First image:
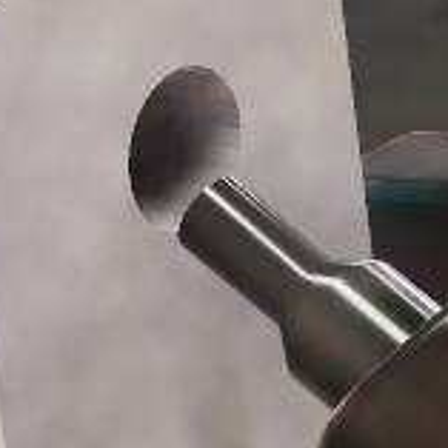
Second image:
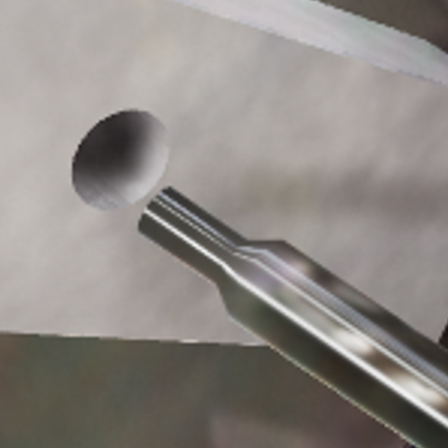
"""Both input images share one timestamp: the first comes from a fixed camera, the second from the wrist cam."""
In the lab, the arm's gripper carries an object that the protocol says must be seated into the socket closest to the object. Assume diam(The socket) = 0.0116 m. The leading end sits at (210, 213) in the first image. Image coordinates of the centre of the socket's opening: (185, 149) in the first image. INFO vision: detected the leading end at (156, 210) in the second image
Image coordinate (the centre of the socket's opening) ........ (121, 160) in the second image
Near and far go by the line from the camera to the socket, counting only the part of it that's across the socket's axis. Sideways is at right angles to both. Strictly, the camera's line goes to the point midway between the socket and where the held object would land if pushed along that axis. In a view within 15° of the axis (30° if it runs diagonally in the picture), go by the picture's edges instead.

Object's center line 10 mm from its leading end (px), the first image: (311, 297)
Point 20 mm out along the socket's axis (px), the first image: (411, 195)
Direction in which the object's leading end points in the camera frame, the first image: [-0.63, -0.58, 0.52]
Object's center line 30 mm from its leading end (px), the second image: (391, 370)
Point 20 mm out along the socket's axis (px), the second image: (236, 254)
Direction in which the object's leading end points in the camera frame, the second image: [-0.83, -0.56, 0.06]
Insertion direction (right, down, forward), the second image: [-0.70, -0.53, 0.48]
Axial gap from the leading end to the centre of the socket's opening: 5 mm
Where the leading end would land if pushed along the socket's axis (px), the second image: (131, 190)
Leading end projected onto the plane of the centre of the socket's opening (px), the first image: (160, 202)
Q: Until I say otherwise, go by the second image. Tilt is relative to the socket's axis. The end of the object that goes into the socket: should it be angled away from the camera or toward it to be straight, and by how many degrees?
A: Away from the camera, 25°
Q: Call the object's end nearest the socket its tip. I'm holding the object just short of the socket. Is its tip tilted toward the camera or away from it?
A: Toward the camera.
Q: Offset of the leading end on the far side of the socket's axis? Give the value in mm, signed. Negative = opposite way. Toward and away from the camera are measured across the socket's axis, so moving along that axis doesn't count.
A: 4
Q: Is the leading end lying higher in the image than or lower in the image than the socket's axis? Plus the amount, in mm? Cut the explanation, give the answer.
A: Lower, 2 mm
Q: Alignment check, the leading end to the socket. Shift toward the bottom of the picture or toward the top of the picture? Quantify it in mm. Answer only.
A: Up, 2 mm
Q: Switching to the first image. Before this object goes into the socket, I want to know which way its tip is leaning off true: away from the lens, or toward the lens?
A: Toward the lens
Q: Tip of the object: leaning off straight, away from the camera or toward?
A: Toward
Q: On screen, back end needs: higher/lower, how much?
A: Higher, 24°
